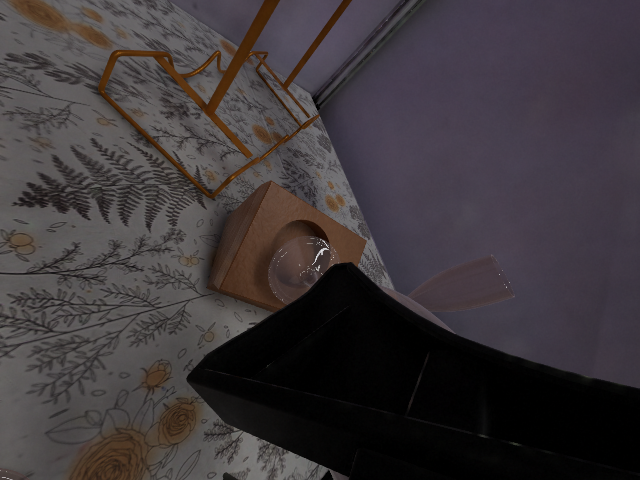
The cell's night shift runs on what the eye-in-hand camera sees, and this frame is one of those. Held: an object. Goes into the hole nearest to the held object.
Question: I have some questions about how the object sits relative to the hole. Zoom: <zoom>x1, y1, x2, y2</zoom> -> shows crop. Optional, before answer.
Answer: <zoom>230, 200, 390, 360</zoom>
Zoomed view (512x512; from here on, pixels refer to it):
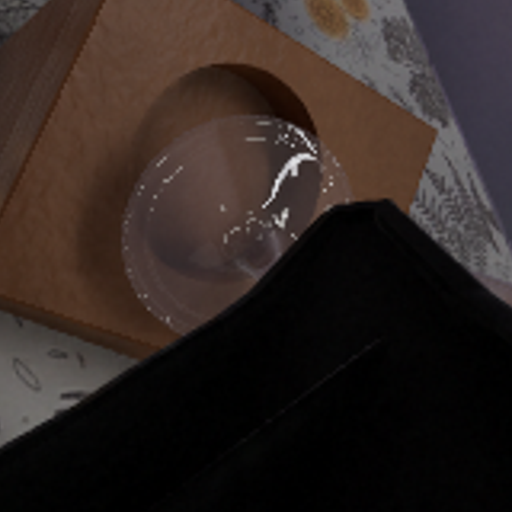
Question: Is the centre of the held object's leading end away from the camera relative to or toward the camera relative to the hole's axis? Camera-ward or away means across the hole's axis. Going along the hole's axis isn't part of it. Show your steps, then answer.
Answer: Leading end at (242, 230), hole at (231, 173)
Gap along the axis ≈ 26.5 mm
Pushed straight in, it lands at (202, 219)
Its miss has a component of 18.3 px toward the camera
Scale that way ≈ 2.72 px/mm
Offset = 18.3 / 2.72 = 6.7 mm
Answer: toward
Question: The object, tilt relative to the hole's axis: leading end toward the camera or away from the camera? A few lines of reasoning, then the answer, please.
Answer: Leading end at (242, 230)
20 mm back along its center line: (259, 255)
If it were straight, that would be at (278, 241)
The difference has a component of 12.6 px toward the camera
At about 3.11 px/mm, that's 12.6 / 3.11 = 4.1 mm
Its tail end leans asin(4.1 / 20) = 12° that way, so its leading end points away from the camera
Answer: away
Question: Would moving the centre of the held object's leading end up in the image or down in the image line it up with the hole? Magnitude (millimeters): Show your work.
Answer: Leading end at (242, 230), hole at (231, 173)
Gap along the axis ≈ 26.5 mm
Pushed straight in, it lands at (202, 219)
Its miss has a component of 51.2 px down in the image
Scale that way ≈ 3.1 px/mm
Offset = 51.2 / 3.1 = 16.5 mm
Answer: up, 16.5 mm
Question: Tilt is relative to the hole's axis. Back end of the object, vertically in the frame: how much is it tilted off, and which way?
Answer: 14°, down
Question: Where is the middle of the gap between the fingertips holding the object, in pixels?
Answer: (492, 388)
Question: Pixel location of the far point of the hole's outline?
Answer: (319, 195)
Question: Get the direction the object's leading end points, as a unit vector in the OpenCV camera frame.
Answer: [-0.29, -0.21, 0.93]
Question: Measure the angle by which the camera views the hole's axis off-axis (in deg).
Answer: 29 degrees
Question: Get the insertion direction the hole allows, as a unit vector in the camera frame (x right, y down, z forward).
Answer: [-0.54, -0.03, 0.84]
